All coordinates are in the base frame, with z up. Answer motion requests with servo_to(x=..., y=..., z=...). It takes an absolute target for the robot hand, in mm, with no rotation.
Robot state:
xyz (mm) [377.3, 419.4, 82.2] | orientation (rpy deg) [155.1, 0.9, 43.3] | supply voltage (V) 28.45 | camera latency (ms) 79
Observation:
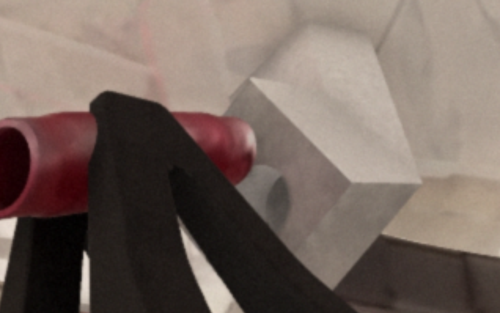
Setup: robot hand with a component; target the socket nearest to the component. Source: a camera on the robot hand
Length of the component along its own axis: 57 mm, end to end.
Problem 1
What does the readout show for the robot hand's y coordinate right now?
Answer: 419.4 mm
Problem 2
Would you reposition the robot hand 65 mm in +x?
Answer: servo_to(x=442.3, y=419.4, z=82.2)
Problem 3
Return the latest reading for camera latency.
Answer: 79 ms
